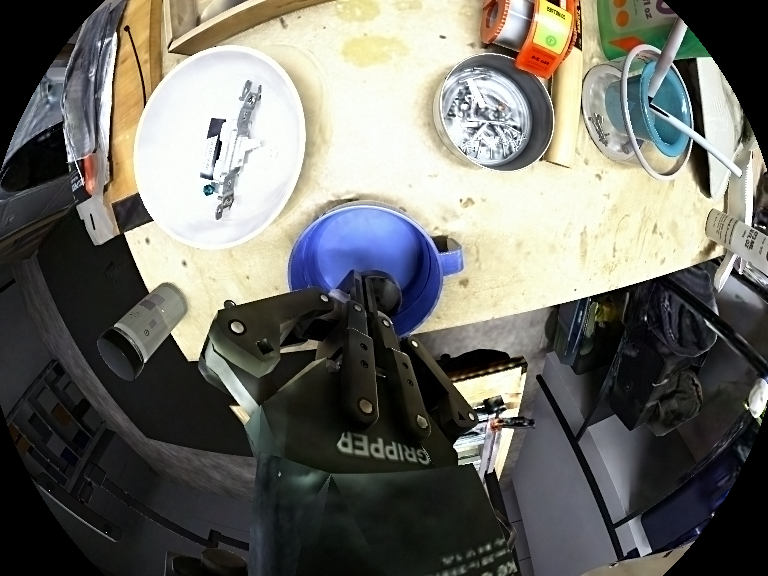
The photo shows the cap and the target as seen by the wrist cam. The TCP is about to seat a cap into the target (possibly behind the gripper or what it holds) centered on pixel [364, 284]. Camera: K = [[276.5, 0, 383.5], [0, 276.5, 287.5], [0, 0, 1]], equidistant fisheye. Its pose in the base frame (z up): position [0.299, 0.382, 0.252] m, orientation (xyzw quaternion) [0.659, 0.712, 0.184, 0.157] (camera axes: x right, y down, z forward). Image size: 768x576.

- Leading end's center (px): (371, 294)
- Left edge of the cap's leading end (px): (342, 294)
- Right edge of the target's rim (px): (438, 289)
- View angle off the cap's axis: 35.9 degrees
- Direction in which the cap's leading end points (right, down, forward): [-0.12, -0.56, 0.82]
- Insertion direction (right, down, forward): [-0.02, -0.47, 0.88]
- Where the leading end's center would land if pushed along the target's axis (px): (371, 289)

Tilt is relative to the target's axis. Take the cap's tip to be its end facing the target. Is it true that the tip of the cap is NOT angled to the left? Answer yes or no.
no

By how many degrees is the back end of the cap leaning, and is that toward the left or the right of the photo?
6.4°, toward the right.

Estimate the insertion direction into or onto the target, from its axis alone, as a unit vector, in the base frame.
[0.00, 0.00, -1.00]

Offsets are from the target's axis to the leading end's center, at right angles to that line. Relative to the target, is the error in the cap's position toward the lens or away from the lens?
Away from the lens

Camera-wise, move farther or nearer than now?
Nearer

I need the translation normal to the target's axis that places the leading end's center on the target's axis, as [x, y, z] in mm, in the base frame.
[-4.1, -5.3, 0.0]

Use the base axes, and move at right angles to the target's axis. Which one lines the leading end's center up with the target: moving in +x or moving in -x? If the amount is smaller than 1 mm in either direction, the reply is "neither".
-x

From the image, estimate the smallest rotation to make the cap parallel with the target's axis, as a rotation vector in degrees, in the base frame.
[6, -6, 0]
